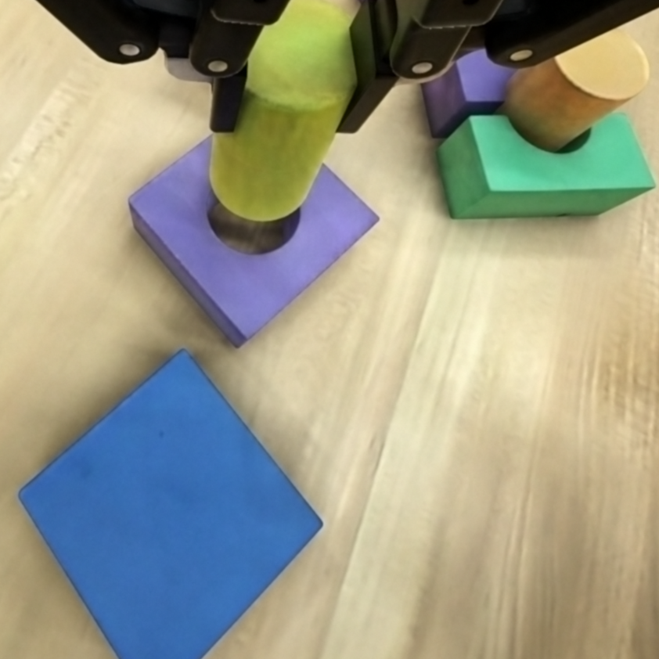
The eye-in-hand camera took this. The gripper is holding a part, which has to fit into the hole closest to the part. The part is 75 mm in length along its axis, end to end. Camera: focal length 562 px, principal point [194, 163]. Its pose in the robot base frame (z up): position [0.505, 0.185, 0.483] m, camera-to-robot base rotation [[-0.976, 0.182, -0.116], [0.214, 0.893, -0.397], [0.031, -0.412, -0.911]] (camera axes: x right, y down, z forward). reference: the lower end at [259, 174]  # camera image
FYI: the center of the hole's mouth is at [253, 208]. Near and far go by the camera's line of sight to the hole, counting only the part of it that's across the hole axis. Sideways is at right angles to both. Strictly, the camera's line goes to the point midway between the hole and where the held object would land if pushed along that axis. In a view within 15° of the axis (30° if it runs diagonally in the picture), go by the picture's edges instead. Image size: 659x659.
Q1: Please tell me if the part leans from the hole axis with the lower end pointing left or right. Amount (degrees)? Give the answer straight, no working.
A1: right, 2 degrees
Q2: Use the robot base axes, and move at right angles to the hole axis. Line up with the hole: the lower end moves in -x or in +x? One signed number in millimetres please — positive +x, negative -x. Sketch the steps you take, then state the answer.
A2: Move right ≈ 2.1 mm, along [-0.84, 0.55, 0.00]
Move away from the camera ≈ -4.1 mm, along [-0.55, -0.84, 0.00]
x: 2.1 × -0.84 + -4.1 × -0.55 = 0.5 mm
Answer: 0.5
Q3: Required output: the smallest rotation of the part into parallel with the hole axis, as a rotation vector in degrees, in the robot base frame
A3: [-3, 0, 0]
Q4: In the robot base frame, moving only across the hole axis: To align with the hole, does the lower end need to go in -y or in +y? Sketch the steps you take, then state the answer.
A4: Move right ≈ 2.1 mm, along [-0.84, 0.55, 0.00]
Move away from the camera ≈ -4.1 mm, along [-0.55, -0.84, 0.00]
y: 2.1 × 0.55 + -4.1 × -0.84 = 4.6 mm
Answer: +y
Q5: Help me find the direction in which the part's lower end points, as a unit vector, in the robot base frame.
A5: [0.00, 0.05, -1.00]
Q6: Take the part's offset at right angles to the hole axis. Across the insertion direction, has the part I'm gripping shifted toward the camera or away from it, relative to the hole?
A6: It has shifted away from the camera.
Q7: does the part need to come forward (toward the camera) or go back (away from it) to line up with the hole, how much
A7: forward, 4.1 mm
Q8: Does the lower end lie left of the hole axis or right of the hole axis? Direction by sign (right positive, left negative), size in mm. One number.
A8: -2.1
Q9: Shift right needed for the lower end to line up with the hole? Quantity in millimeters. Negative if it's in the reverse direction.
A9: 2.1
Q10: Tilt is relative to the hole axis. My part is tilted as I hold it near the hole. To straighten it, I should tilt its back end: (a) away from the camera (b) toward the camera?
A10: b
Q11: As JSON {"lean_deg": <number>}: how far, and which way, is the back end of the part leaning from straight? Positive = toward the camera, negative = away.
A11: {"lean_deg": -3}
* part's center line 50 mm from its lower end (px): [280, 101]
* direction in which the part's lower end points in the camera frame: [-0.02, 0.46, 0.89]
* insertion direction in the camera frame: [-0.03, 0.41, 0.91]
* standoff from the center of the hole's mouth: 25.0 mm
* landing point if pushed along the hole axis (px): [251, 198]
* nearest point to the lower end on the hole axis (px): [261, 186]
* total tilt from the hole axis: 3 degrees
